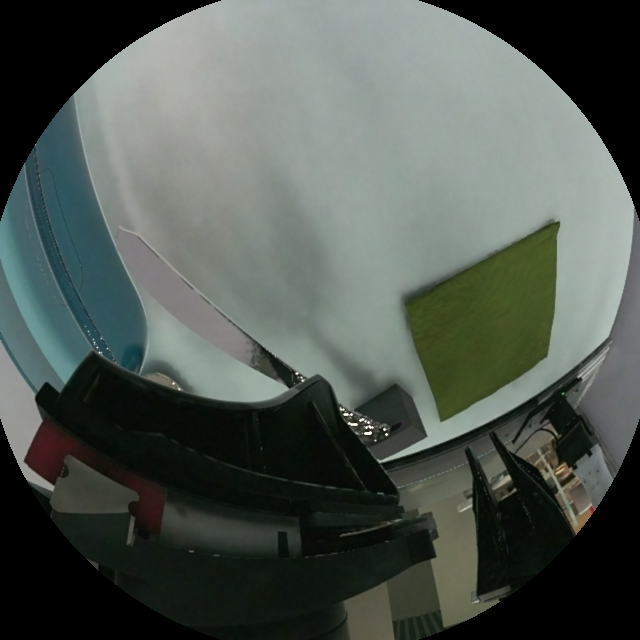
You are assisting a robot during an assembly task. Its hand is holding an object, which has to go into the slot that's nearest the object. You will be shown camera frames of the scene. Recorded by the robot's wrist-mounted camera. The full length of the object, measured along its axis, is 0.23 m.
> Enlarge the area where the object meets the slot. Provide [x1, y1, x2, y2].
[300, 400, 410, 510]
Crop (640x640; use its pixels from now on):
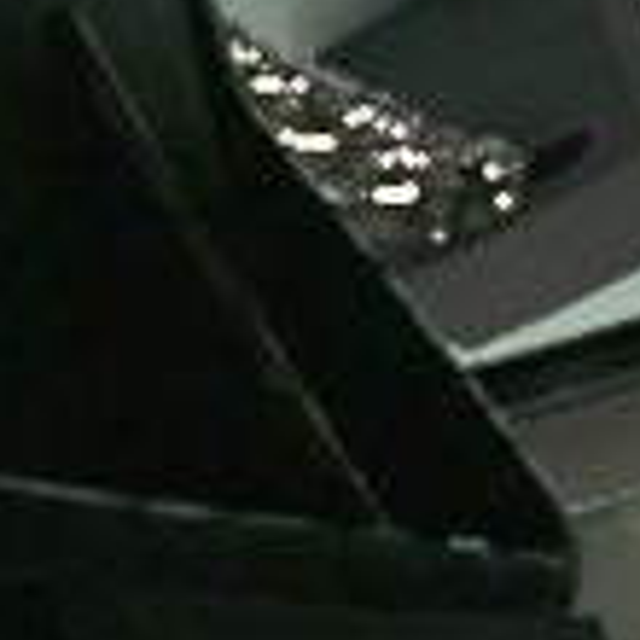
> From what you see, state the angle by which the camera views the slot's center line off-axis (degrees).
37.3
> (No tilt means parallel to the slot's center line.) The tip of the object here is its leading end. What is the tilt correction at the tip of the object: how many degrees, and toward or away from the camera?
4.1° toward the camera
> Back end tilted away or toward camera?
toward
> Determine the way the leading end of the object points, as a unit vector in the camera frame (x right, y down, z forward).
[0.66, 0.61, 0.44]
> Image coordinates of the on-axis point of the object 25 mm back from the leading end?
[403, 172]
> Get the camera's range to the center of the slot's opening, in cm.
20.9 cm
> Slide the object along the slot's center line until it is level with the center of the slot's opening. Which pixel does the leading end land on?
[493, 221]
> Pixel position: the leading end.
[490, 220]
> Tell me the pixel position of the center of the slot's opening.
[519, 178]
